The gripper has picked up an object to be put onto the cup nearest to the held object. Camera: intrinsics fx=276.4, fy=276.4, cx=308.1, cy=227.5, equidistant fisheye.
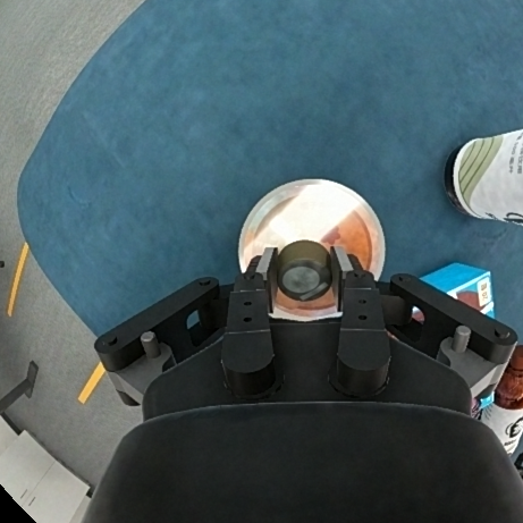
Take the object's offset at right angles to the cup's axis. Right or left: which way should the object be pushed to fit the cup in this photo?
It should be pushed to the right.
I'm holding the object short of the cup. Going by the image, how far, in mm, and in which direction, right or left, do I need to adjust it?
4.6 mm, right
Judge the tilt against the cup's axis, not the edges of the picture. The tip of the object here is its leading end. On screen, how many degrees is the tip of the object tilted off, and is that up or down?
20°, up
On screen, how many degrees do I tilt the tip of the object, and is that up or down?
20°, down
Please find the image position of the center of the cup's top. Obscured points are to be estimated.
(311, 257)
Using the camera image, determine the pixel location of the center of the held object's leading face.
(304, 262)
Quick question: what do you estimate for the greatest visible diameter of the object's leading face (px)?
54 px
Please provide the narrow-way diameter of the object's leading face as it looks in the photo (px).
43 px
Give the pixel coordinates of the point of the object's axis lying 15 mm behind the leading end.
(304, 278)
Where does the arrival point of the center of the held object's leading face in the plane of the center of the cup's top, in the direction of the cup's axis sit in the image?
(303, 257)
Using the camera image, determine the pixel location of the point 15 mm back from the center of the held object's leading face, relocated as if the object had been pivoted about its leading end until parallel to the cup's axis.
(304, 270)
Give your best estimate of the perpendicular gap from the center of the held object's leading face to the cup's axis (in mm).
4.6 mm
